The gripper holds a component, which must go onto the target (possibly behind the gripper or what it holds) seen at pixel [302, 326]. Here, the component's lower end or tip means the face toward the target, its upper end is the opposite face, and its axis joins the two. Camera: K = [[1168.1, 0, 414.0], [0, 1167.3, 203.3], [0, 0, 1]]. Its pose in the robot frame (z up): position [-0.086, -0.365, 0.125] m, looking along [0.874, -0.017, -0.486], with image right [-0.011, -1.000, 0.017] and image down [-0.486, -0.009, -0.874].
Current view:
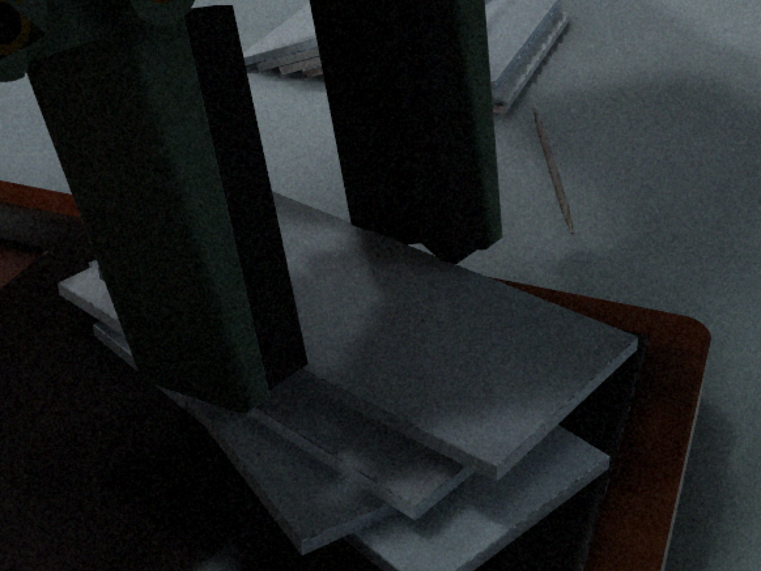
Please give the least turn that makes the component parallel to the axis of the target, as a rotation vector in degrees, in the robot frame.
[1, -1, 0]

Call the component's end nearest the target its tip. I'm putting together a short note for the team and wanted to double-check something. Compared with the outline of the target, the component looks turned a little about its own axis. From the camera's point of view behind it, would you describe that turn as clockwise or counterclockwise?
Counterclockwise

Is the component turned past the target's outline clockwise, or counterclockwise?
counterclockwise

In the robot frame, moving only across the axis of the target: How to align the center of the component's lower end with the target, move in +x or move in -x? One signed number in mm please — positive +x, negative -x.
0.4

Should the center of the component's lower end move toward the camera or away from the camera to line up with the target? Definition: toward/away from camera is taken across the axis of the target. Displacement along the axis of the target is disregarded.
away

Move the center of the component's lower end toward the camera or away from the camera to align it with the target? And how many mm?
away, 1.0 mm

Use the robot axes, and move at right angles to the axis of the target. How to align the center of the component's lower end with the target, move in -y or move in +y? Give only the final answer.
+y

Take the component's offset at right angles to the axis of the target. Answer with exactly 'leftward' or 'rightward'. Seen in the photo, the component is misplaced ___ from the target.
rightward

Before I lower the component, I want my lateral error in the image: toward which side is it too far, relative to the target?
The right.

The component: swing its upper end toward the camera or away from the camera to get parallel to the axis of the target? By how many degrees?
toward, 1 deg

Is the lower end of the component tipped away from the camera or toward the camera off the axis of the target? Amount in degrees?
toward, 1 deg

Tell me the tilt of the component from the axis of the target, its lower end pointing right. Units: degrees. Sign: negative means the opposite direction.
1

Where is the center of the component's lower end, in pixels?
(355, 312)

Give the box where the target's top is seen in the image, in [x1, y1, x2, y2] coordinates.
[54, 201, 580, 509]

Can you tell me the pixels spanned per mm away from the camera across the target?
3.8

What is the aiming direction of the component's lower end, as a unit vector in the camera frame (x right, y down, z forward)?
[0.00, 0.88, 0.47]

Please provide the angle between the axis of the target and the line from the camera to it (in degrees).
55 deg

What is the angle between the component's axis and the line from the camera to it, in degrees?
57 deg

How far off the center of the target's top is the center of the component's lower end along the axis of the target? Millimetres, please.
2.9 mm

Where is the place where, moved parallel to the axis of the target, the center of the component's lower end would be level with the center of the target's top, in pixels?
(355, 328)

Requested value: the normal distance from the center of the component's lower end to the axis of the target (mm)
8.0 mm
